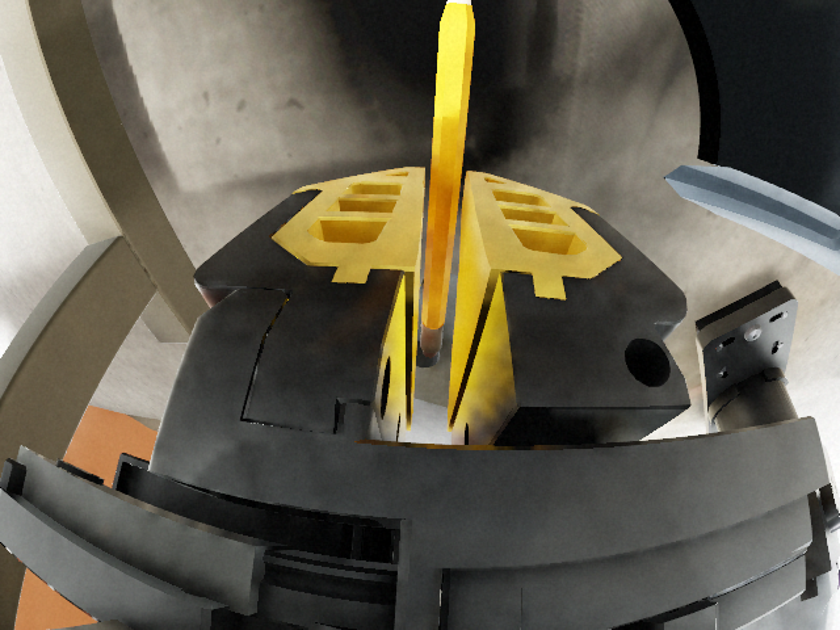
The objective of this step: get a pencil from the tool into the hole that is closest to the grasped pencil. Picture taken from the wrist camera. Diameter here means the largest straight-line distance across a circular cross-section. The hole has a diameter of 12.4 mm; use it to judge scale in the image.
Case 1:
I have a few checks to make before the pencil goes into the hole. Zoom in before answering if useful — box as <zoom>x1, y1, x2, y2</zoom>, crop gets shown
<zoom>350, 250, 490, 390</zoom>
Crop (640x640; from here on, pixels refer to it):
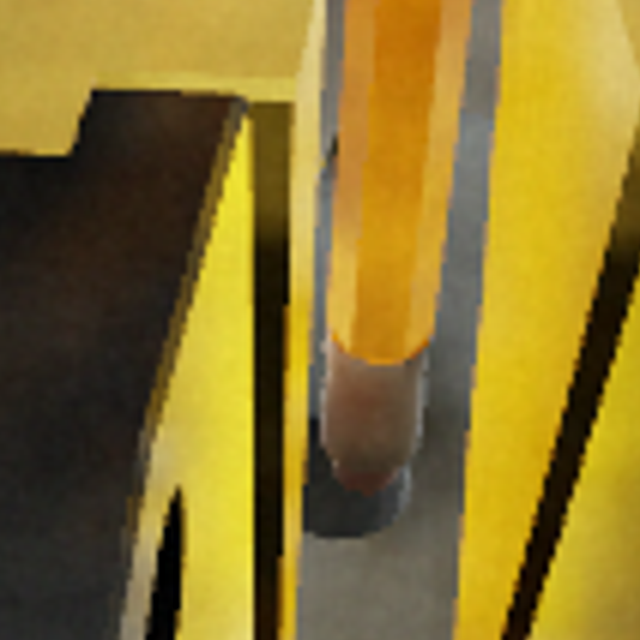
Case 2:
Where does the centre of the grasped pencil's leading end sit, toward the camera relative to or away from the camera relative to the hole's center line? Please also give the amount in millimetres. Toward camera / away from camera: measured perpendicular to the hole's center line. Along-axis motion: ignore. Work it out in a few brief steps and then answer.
Leading end at [365, 470], hole at [333, 475]
Gap along the axis ≈ 0.2 mm
Pushed straight in, it lands at [365, 472]
Its miss has a component of 8.9 px away from the camera
Scale that way ≈ 9.82 px/mm
Offset = 8.9 / 9.82 = 0.9 mm
Answer: away, 0.9 mm
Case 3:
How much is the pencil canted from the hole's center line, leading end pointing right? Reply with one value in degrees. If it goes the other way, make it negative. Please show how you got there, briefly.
Leading end at [365, 470]
30 mm back along its center line: [393, 178]
If it were straight, that would be at [417, 201]
The difference has a component of 27.1 px left
At about 14.84 px/mm, that's 27.1 / 14.84 = 1.8 mm
Its rear end leans asin(1.8 / 30) = 3° that way, so its leading end points right
Answer: 3
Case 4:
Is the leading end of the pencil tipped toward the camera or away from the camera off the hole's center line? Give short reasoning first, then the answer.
If it were straight, the pencil would be seen about 38° from end-on
It's seen about 42° from end-on
Its rear end leans 42 - 38 = 4° away from the camera, so its leading end points toward the camera
Answer: toward
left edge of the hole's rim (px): [255, 461]
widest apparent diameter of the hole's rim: 156 px
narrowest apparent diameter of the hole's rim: 122 px
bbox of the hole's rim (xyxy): [255, 415, 410, 539]
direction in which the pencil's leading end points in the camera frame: [-0.04, 0.74, 0.68]
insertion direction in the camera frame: [-0.09, 0.68, 0.73]
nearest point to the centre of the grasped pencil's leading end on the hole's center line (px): [333, 473]
